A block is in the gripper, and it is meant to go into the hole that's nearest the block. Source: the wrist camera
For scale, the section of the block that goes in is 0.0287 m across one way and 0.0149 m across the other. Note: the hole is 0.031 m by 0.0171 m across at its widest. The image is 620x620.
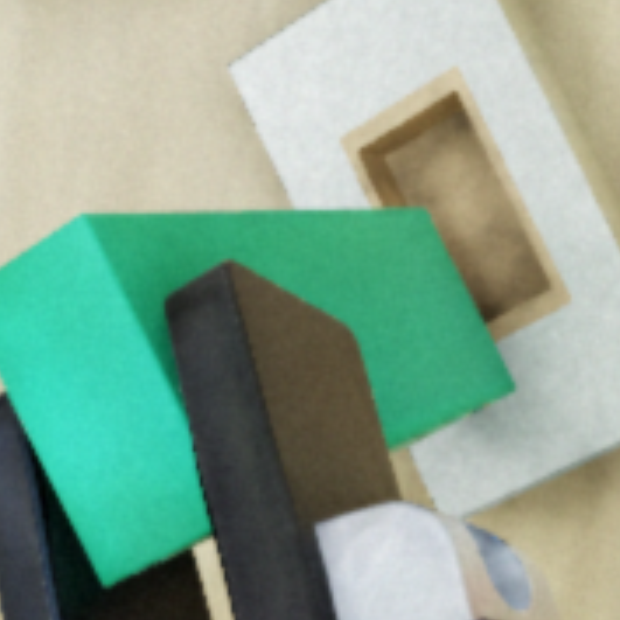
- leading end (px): [427, 322]
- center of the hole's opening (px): [452, 218]
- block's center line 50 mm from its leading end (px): [281, 356]
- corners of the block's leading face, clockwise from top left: [338, 256], [425, 205], [519, 390], [429, 436]
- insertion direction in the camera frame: [0.40, -0.11, 0.91]
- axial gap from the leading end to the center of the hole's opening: 3.6 mm
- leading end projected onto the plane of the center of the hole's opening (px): [436, 321]
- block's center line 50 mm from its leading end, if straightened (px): [269, 334]
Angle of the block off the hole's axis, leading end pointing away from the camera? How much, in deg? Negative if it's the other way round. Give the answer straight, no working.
2
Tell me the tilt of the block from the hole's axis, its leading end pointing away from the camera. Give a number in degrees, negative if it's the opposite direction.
2
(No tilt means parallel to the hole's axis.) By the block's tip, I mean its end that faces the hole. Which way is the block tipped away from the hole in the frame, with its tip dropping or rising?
rising
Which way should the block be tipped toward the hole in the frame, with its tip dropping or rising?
dropping
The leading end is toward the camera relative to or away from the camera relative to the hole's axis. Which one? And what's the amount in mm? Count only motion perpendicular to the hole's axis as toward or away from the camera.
away, 2.1 mm
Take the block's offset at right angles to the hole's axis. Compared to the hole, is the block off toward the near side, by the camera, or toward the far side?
Toward the far side, 2.1 mm.
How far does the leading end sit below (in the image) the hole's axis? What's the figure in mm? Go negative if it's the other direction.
14.6
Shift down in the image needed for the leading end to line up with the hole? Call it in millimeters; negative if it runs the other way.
-14.6
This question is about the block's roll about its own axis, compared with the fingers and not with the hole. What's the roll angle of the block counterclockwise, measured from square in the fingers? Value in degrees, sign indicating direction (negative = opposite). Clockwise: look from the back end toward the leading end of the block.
0
